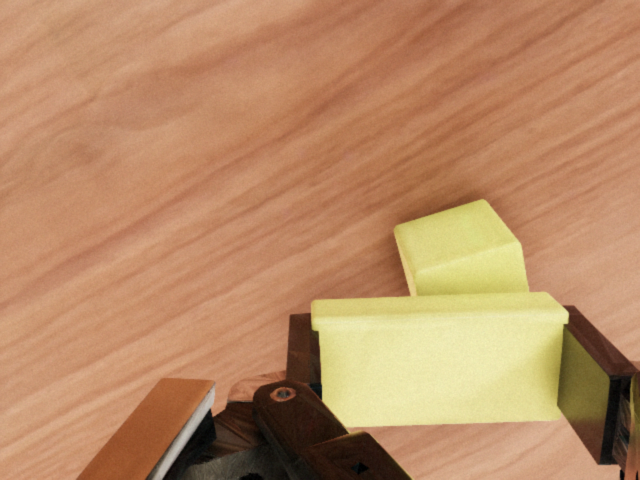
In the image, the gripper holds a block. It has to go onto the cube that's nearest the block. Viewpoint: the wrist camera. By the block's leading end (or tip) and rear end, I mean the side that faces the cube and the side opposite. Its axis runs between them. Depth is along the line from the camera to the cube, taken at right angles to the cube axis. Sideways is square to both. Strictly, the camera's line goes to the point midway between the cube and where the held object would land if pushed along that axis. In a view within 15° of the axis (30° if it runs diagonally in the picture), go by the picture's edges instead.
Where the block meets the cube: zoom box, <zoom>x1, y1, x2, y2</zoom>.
<zoom>230, 120, 590, 480</zoom>
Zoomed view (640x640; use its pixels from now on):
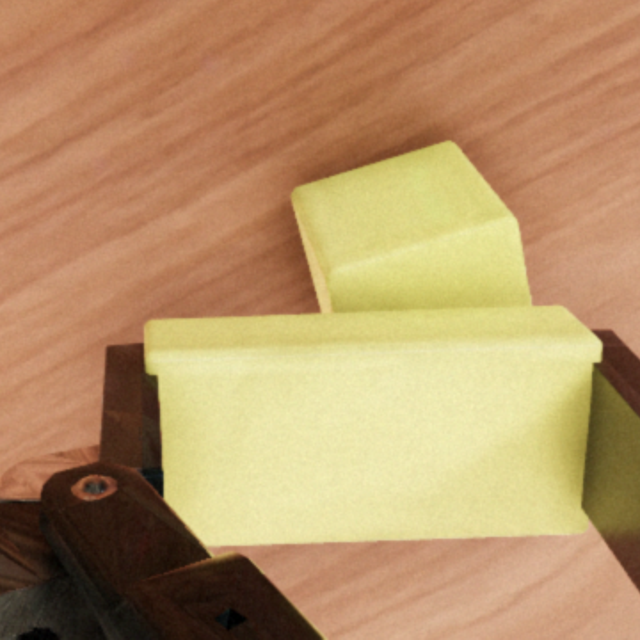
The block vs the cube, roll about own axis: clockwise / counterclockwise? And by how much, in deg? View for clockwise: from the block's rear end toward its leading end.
16 deg clockwise
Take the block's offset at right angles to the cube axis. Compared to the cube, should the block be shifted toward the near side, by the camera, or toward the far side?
Toward the near side, 2 mm.
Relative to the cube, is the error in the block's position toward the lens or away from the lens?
Away from the lens
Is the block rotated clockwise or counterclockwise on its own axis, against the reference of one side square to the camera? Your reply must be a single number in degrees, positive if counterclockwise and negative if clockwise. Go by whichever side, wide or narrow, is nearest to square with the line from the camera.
-22
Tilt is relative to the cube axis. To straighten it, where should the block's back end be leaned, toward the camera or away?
It should be leaned away from the camera.
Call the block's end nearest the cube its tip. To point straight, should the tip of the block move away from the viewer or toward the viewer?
toward
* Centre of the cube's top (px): [438, 326]
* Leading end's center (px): [352, 402]
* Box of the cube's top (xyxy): [319, 213, 550, 430]
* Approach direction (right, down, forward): [-0.06, -0.43, 0.90]
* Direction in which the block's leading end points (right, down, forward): [-0.02, -0.25, 0.97]
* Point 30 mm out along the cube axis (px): [505, 451]
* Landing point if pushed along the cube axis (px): [343, 377]
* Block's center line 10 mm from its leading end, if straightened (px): [368, 444]
